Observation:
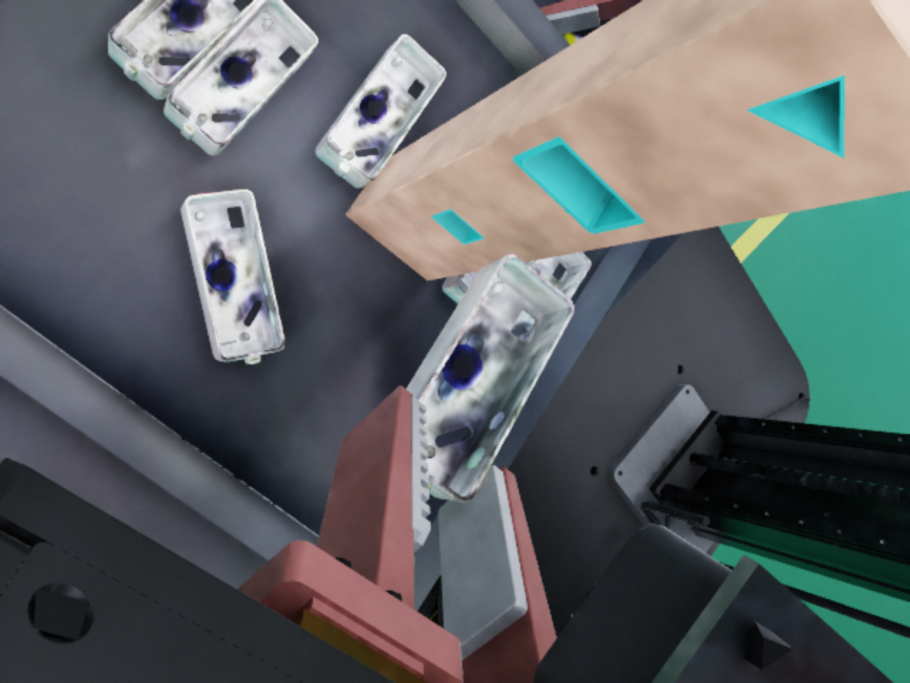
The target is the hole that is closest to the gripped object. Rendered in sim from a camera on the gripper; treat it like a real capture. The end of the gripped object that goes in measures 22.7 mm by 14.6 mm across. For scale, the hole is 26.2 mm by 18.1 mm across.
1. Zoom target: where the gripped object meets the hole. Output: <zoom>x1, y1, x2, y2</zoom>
<zoom>240, 90, 720, 570</zoom>
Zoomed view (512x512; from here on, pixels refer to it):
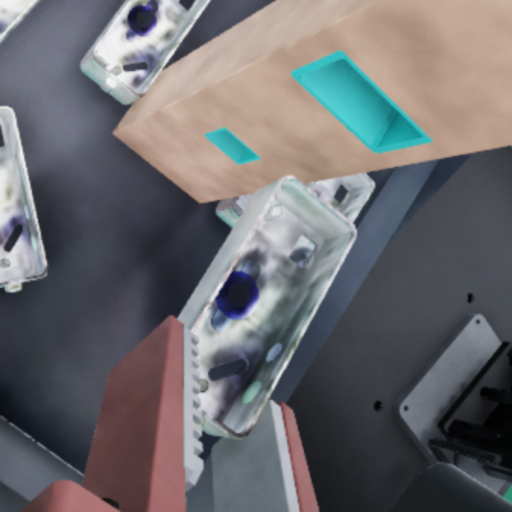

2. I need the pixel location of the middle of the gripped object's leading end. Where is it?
[311, 203]

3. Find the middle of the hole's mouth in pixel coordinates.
[359, 106]

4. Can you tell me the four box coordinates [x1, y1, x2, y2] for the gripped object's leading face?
[265, 169, 359, 233]

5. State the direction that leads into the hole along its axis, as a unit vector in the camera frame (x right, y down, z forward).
[0.50, -0.82, 0.26]

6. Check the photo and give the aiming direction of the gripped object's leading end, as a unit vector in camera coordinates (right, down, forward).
[0.49, -0.80, 0.34]

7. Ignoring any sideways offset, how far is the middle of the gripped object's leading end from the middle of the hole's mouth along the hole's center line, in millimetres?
20.2 mm

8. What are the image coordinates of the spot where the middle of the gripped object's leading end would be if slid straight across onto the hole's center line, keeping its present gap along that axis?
[316, 177]

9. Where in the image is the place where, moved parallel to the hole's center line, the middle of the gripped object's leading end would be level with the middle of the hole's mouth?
[351, 136]

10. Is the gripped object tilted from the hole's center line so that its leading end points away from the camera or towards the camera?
away

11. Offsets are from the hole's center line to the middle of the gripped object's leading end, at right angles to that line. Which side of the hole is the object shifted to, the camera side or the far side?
The far side, 14.1 mm.

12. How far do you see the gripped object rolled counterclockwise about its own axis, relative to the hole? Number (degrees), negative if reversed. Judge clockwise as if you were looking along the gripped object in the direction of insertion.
+7

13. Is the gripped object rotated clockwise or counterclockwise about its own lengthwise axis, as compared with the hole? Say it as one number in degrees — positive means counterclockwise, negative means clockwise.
+7

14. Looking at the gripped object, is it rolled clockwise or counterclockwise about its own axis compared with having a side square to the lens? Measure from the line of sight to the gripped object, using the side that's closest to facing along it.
clockwise

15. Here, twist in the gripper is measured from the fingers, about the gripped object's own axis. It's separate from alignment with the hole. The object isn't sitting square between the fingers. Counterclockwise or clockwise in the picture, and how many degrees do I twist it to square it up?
Clockwise, 7°

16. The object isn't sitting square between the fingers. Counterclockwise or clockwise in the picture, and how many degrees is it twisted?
Counterclockwise, 7°

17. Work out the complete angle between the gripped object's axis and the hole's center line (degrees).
5°
